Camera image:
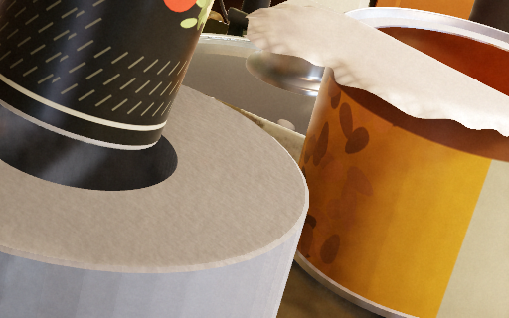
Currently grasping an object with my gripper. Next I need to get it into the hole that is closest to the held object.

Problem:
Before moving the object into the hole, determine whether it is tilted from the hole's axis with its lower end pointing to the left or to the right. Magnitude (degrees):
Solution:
9 deg left

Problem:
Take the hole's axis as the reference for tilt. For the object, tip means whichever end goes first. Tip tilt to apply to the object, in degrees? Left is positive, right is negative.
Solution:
-9°

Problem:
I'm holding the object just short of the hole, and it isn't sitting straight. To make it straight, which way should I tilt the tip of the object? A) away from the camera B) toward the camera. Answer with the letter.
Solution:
A

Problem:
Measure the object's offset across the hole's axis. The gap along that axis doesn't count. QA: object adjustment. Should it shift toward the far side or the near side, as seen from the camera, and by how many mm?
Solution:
Near side, 1.3 mm
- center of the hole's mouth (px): (78, 140)
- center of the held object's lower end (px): (67, 106)
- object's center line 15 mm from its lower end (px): (93, 38)
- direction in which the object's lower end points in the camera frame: [-0.38, 0.88, 0.27]
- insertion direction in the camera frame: [-0.24, 0.88, 0.40]
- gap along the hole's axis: 6.6 mm
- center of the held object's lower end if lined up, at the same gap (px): (84, 112)
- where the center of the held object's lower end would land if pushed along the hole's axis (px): (62, 134)
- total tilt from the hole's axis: 11 deg
